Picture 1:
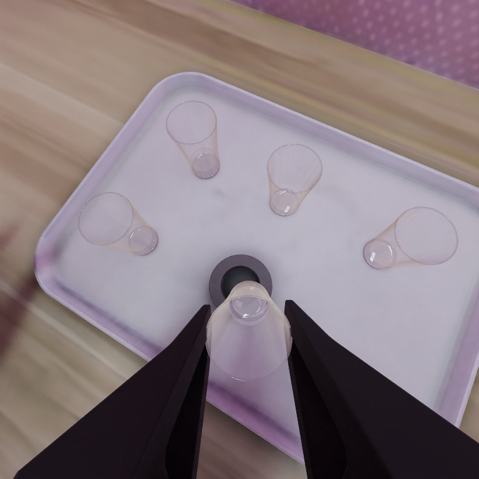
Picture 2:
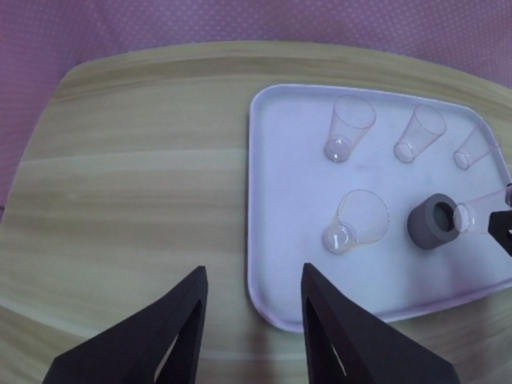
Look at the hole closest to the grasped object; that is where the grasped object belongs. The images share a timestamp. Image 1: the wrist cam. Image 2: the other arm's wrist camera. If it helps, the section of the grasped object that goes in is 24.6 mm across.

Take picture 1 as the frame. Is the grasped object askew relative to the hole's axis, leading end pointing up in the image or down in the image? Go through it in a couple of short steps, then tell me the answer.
Leading end at x=249, y=300
50 mm back along its center line: x=247, y=333
If it were straight, that would be at x=247, y=297
The difference has a component of 36.9 px down in the image
At about 2.61 px/mm, that's 36.9 / 2.61 = 14.1 mm
Its back end leans asin(14.1 / 50) = 16° that way, so its leading end points up in the image
So: Up
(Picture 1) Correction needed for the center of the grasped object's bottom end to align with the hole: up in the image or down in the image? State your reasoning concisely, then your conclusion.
Leading end at x=249, y=300, hole at x=240, y=285
Gap along the axis ≈ 9.2 mm
Pushed straight in, it lands at x=249, y=300
Its miss has a component of 15.0 px down in the image
Scale that way ≈ 1.61 px/mm
Offset = 15.0 / 1.61 = 9.3 mm
So: Up
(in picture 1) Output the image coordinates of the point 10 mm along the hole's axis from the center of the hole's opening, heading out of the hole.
x=239, y=284
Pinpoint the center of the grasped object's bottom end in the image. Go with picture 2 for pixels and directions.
x=461, y=218
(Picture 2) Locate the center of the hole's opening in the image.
x=444, y=216
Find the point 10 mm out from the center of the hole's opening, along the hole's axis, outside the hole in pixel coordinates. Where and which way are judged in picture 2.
x=452, y=212
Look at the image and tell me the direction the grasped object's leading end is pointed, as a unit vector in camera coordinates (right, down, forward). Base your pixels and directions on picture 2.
[-0.13, 0.17, 0.98]
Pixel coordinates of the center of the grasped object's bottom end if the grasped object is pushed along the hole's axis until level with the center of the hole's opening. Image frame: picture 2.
x=454, y=222
